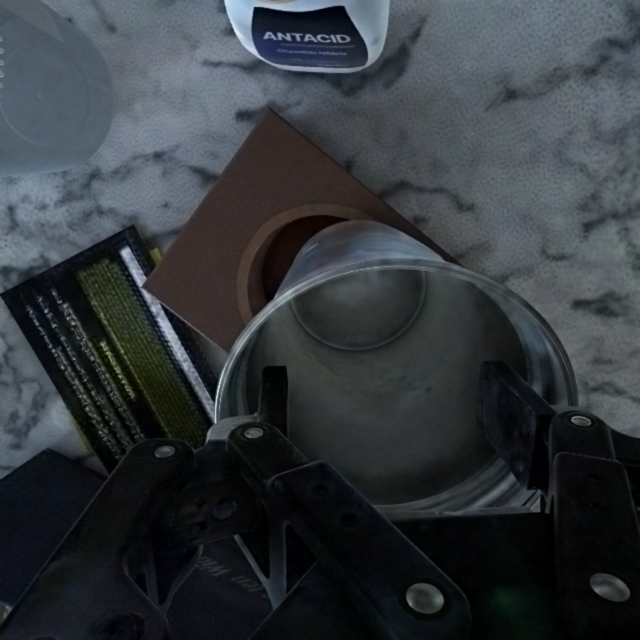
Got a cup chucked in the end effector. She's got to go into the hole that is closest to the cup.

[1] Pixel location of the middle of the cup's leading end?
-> (358, 285)
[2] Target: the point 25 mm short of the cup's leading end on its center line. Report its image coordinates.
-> (363, 304)
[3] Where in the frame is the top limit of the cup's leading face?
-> (360, 219)
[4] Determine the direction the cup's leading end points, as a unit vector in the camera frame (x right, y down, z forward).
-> [-0.02, -0.39, 0.92]
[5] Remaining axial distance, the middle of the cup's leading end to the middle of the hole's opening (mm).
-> Unclear when looking along the axis: roughly 0 to 11 mm. A look from the side would help.
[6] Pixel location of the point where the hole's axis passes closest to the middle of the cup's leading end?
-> (321, 294)
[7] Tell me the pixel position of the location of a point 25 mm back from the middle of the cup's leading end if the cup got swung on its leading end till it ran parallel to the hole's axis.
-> (357, 295)
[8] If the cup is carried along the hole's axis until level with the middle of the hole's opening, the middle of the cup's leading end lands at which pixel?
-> (358, 283)
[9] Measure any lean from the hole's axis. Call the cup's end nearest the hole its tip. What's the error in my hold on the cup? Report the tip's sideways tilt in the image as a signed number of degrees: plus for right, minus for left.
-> -6°
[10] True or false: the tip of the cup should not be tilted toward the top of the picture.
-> True
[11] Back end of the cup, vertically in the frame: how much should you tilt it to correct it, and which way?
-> 9°, up
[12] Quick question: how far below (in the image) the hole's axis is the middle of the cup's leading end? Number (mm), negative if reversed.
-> -4
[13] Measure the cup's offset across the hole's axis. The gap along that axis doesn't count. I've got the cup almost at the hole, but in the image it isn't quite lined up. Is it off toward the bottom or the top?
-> top
